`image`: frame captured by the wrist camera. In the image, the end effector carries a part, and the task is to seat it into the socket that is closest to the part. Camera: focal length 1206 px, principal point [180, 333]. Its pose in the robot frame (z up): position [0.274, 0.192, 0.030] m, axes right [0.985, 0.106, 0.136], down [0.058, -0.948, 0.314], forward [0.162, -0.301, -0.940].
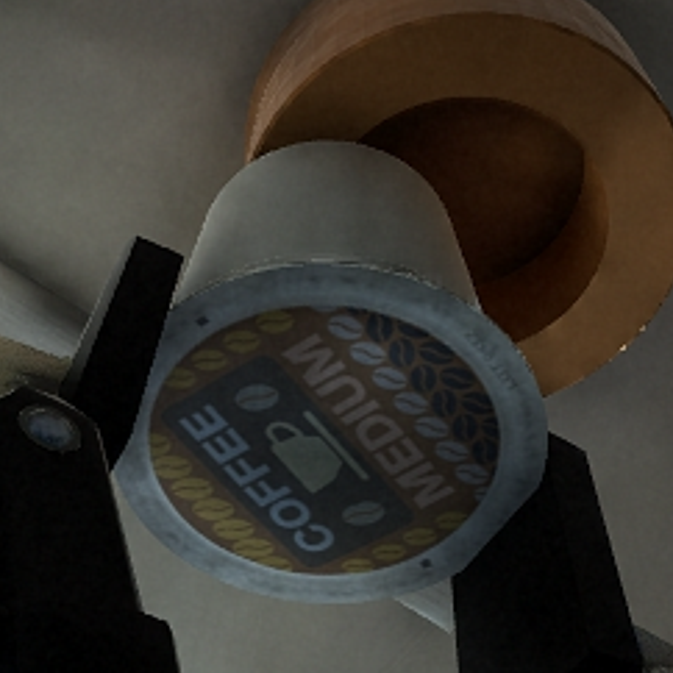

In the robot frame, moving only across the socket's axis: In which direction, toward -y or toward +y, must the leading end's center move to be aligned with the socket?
+y

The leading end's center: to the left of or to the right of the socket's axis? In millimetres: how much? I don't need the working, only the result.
Left, 19 mm

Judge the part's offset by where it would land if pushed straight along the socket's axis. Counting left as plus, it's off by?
19 mm

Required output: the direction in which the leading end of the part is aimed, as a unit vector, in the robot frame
[0.20, 0.30, -0.93]

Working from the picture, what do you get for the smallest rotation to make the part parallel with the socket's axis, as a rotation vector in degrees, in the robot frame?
[-3, -1, -1]

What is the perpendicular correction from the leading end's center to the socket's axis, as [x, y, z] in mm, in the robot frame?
[17.7, 4.8, 5.5]

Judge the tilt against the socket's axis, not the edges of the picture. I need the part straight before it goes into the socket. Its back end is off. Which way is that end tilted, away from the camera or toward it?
Away from the camera.

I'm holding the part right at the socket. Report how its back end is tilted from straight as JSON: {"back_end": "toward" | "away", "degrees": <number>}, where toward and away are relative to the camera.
{"back_end": "away", "degrees": 4}

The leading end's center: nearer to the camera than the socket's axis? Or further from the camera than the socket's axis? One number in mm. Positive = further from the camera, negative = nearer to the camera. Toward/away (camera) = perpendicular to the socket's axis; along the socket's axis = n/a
1

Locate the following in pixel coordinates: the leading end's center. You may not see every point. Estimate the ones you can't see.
[325, 252]

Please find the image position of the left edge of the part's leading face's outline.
[201, 261]

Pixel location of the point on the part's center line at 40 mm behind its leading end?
[323, 424]

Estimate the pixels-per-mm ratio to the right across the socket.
7.1

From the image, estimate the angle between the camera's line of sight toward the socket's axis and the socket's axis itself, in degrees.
27 deg

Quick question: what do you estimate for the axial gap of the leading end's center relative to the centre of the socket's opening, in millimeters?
1 mm

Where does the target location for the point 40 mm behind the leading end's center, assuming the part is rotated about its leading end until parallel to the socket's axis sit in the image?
[319, 407]

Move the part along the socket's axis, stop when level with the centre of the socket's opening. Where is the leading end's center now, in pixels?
[326, 248]
